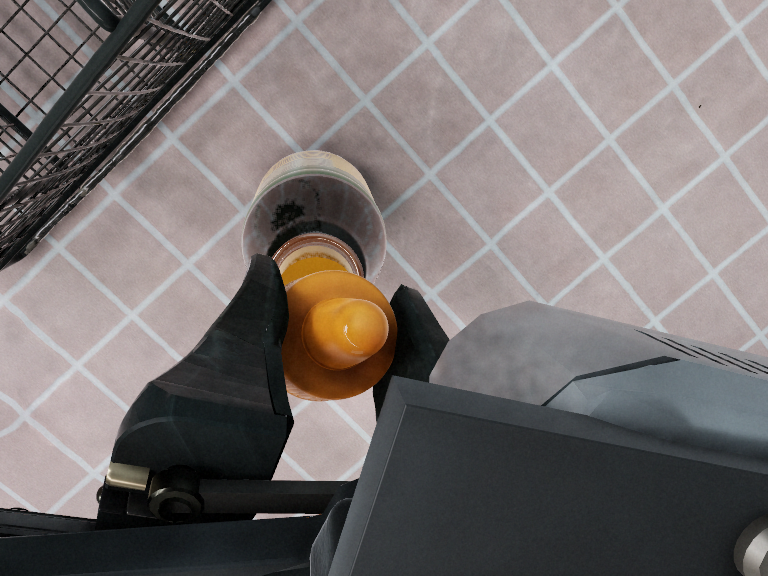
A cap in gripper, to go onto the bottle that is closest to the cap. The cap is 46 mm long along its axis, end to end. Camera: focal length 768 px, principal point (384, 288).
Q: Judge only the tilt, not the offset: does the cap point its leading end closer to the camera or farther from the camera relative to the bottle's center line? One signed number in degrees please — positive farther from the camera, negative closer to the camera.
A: 22
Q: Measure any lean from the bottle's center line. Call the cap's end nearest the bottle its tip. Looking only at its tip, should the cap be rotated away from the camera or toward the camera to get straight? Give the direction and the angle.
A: Toward the camera, 22°
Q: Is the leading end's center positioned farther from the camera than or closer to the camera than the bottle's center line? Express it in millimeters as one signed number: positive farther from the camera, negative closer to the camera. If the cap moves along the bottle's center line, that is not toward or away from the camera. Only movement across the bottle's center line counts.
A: -1.7
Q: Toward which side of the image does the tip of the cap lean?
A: Left
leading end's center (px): (319, 338)
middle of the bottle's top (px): (315, 298)
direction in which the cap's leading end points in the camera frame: [-0.27, 0.11, 0.96]
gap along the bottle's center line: 39.5 mm
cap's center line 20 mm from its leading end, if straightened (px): (320, 368)
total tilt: 25°
